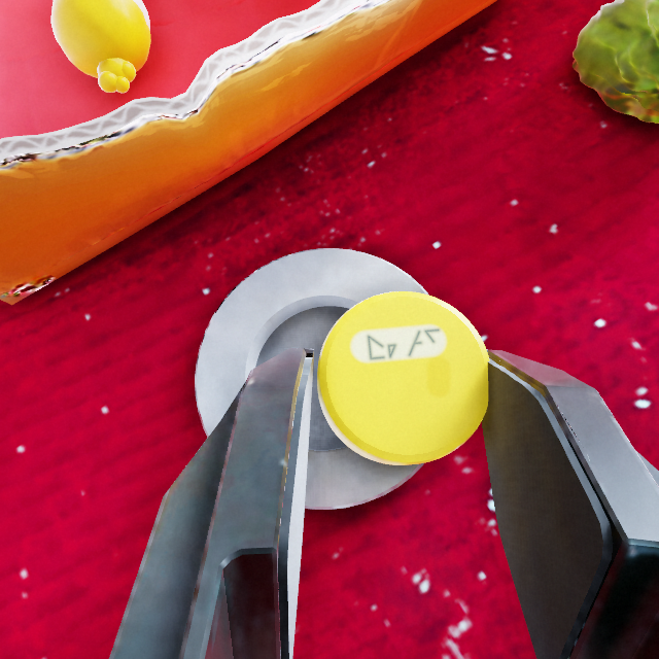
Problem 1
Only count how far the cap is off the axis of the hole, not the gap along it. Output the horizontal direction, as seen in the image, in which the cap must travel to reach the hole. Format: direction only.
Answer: left
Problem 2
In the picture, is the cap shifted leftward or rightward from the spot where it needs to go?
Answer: It's shifted rightward.
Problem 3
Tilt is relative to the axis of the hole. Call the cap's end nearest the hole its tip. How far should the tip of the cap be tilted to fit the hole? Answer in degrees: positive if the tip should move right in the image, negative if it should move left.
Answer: +7°
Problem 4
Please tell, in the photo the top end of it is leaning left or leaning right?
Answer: right
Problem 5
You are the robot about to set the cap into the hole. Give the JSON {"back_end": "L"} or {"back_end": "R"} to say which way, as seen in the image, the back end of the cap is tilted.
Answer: {"back_end": "R"}
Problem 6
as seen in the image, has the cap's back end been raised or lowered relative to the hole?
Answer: it's been lowered.
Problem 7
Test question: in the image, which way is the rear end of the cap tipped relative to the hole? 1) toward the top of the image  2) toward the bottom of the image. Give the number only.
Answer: 2
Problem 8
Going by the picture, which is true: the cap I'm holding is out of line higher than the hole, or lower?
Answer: lower
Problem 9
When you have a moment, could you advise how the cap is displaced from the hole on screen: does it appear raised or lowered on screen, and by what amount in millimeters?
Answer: Lowered, 3 mm
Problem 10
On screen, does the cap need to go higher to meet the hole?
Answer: Yes
